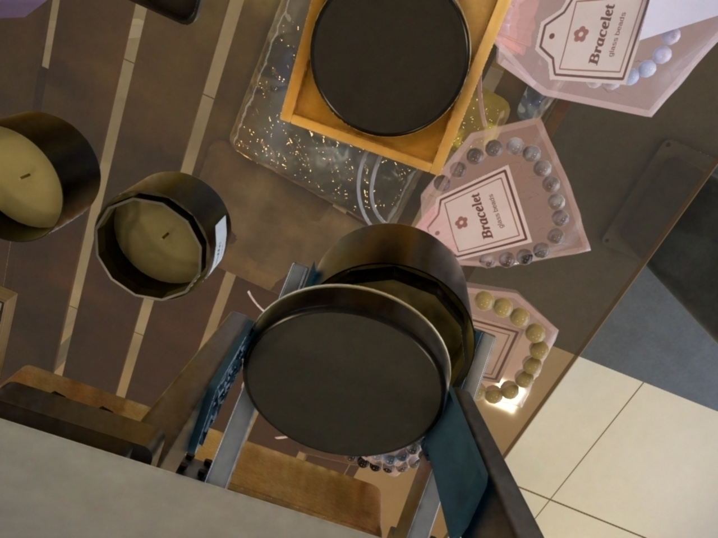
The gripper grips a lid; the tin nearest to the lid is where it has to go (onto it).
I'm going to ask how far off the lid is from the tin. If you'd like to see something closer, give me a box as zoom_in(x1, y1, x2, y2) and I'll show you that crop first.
zoom_in(140, 110, 560, 530)
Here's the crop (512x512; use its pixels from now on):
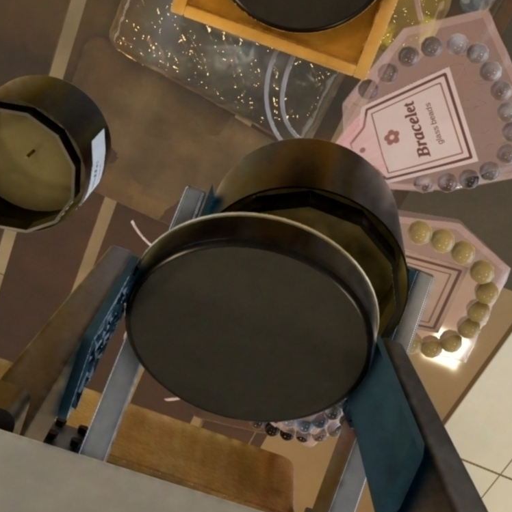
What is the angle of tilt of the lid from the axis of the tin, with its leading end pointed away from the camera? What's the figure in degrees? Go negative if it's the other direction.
-9.0
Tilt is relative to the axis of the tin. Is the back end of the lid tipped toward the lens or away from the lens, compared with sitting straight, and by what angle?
Away from the lens, 9.0°
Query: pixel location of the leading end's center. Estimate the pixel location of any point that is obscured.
(252, 313)
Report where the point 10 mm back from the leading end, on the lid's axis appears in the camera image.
(247, 340)
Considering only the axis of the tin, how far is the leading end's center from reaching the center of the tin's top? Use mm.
12.0 mm
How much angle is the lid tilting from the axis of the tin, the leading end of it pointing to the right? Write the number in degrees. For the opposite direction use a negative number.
1.1
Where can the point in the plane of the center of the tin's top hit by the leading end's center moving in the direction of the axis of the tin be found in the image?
(257, 289)
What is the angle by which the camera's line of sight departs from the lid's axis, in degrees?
43.8
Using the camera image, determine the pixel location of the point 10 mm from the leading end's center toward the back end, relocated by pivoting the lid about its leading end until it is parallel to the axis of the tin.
(248, 335)
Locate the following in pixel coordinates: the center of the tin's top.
(295, 295)
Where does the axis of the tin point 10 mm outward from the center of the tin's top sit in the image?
(294, 316)
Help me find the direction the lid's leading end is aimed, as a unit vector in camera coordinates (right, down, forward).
[0.13, -0.54, 0.83]
